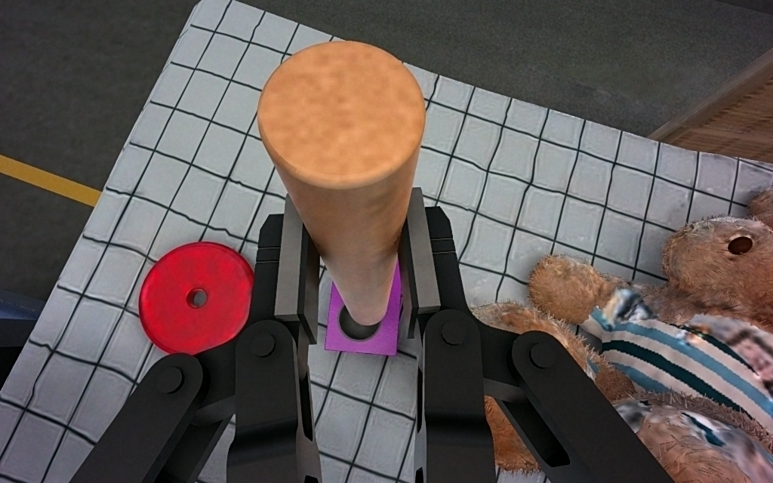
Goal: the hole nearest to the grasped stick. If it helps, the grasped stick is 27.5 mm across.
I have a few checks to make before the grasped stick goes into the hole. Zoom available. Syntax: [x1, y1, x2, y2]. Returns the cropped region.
[330, 280, 430, 380]
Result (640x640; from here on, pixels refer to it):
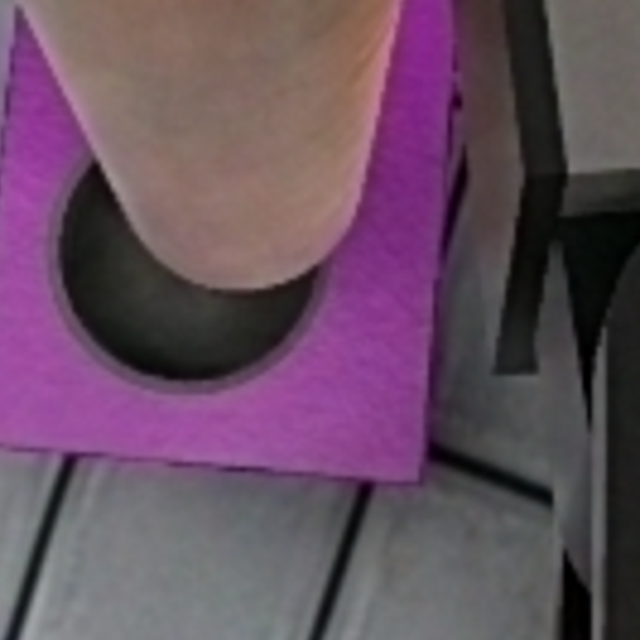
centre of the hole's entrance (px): (189, 248)
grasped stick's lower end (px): (241, 167)
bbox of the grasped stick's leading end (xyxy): [119, 46, 363, 291]
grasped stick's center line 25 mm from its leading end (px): (237, 134)
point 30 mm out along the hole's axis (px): (180, 236)
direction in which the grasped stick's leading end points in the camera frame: [-0.03, 0.29, 0.96]
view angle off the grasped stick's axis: 8°
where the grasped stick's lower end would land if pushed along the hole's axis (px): (244, 181)
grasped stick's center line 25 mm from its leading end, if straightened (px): (237, 149)

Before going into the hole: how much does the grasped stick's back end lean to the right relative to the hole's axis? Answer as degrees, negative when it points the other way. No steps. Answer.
0

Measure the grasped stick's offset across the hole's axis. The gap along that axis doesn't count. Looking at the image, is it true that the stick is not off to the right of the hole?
No

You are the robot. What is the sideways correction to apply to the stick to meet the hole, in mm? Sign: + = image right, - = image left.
-6.5 mm

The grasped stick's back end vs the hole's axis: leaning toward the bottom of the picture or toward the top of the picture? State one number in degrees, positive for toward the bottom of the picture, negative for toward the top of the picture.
-3

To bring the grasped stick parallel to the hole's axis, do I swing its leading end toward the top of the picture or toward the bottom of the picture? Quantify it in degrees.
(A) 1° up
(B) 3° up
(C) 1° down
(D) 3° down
B

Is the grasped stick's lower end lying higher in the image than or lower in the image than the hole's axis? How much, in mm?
7.9 mm higher
